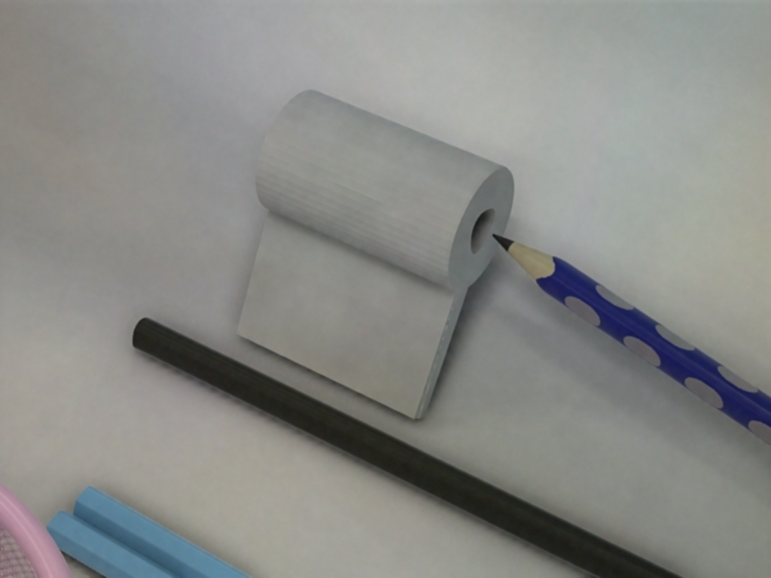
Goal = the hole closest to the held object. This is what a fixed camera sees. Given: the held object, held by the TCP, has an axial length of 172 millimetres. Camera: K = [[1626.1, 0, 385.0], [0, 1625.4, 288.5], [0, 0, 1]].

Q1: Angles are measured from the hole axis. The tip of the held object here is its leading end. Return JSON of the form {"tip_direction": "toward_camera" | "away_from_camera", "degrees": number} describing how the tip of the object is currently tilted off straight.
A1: {"tip_direction": "away_from_camera", "degrees": 3}
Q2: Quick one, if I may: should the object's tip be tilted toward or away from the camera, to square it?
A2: Toward
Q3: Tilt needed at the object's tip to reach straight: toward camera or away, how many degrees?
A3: Toward, 3°
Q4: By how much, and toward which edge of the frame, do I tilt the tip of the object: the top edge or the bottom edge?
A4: 10° toward the bottom edge
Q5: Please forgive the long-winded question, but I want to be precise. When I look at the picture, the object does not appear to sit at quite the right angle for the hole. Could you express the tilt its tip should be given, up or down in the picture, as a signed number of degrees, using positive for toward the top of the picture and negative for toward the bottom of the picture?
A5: -10°
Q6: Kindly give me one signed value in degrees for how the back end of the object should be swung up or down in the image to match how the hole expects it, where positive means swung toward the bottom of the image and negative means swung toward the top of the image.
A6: -10°
